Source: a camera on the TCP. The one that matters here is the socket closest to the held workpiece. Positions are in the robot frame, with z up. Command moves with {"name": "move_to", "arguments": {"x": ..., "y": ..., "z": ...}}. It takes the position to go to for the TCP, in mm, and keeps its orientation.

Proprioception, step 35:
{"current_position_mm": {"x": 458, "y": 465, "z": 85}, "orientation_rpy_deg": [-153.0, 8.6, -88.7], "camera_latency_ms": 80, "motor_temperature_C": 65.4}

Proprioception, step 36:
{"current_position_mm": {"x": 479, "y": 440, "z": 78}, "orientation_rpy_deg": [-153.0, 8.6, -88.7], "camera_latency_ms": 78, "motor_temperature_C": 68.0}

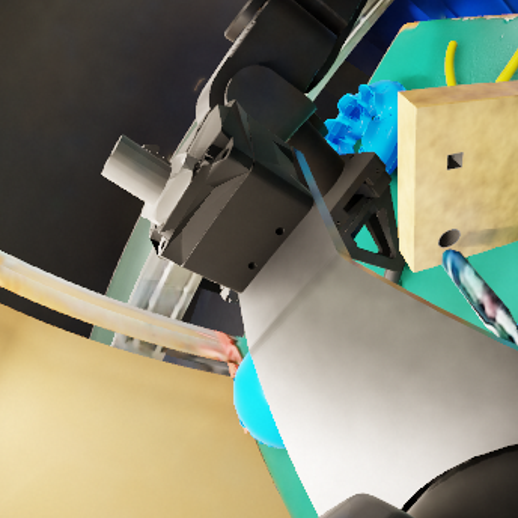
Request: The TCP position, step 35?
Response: {"x": 458, "y": 465, "z": 85}
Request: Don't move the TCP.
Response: {"name": "move_to", "arguments": {"x": 479, "y": 440, "z": 78}}
